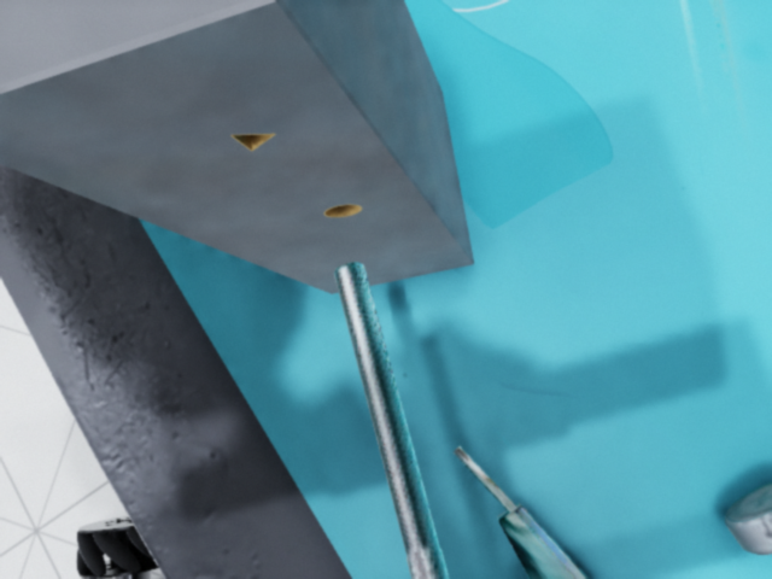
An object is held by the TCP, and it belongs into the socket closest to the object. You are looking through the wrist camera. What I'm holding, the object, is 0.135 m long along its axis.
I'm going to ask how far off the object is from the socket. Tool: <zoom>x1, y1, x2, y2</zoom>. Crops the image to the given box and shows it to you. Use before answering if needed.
<zoom>130, 170, 420, 460</zoom>
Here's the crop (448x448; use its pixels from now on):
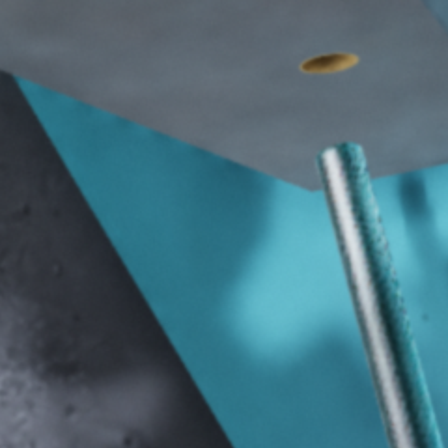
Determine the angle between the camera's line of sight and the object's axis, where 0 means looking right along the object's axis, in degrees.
75 degrees
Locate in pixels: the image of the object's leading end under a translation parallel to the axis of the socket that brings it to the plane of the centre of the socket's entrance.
(323, 54)
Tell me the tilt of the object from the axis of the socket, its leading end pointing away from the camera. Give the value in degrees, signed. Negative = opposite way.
+1
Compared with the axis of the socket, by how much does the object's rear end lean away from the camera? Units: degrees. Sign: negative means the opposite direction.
-1
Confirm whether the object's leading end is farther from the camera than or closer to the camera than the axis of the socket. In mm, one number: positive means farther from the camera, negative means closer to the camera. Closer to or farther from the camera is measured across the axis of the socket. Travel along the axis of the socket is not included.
-3
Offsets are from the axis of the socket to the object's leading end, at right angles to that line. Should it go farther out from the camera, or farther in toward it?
Farther out from the camera, 3 mm.
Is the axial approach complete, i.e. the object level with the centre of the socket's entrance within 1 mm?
no
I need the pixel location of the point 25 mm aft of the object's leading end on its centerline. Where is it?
(396, 375)
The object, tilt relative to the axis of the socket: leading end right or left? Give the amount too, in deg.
left, 6 degrees
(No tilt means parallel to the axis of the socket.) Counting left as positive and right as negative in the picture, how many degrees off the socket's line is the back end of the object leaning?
-6°
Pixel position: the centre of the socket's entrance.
(329, 63)
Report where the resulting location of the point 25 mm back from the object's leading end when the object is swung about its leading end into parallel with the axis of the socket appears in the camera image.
(371, 381)
